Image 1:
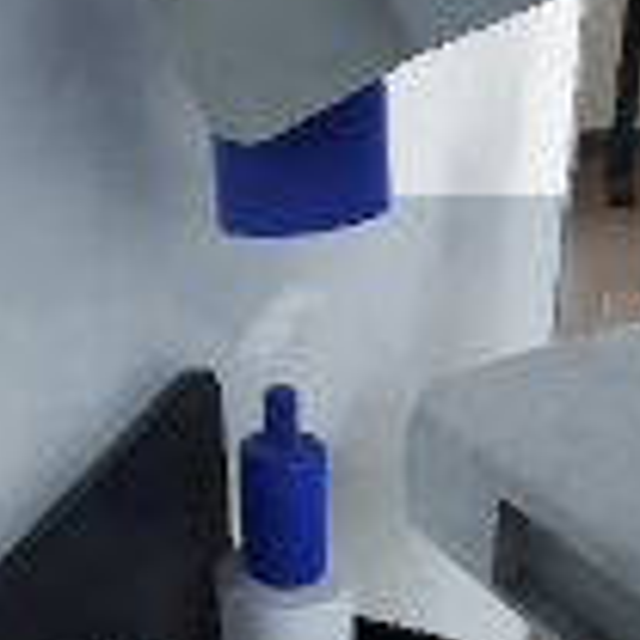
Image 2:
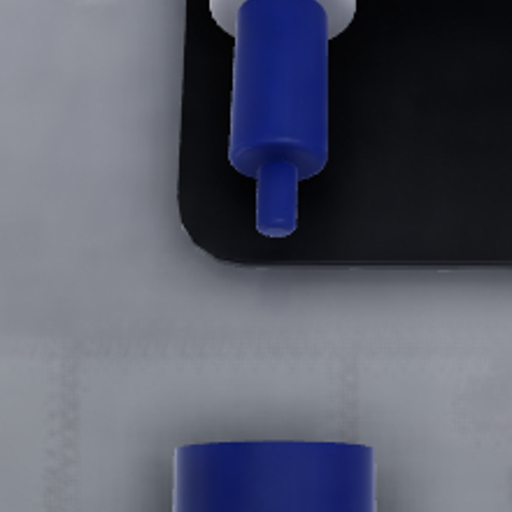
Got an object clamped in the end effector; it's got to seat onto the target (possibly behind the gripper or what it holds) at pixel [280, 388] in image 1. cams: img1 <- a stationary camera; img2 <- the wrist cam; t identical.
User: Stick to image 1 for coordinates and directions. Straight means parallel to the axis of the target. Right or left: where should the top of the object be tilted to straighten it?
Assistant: right

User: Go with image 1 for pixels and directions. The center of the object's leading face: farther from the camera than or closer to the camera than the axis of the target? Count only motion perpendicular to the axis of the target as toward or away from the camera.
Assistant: closer

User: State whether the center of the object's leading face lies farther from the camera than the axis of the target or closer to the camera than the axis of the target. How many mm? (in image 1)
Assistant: closer, 1.1 mm

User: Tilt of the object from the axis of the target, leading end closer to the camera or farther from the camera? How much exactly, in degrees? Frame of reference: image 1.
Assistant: 0 degrees
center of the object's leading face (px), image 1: (301, 212)
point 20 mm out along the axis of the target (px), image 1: (273, 237)
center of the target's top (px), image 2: (275, 232)
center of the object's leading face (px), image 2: (274, 450)
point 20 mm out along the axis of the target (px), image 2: (273, 422)
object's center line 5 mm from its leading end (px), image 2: (274, 506)
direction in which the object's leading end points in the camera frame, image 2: [0.00, -0.93, 0.36]
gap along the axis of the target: 23.0 mm
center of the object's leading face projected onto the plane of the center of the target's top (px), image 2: (277, 222)
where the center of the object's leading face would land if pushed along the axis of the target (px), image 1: (306, 391)

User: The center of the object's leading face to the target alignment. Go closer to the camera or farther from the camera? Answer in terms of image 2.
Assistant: farther

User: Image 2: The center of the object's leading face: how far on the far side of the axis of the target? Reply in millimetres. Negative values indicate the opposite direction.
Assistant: -3.3
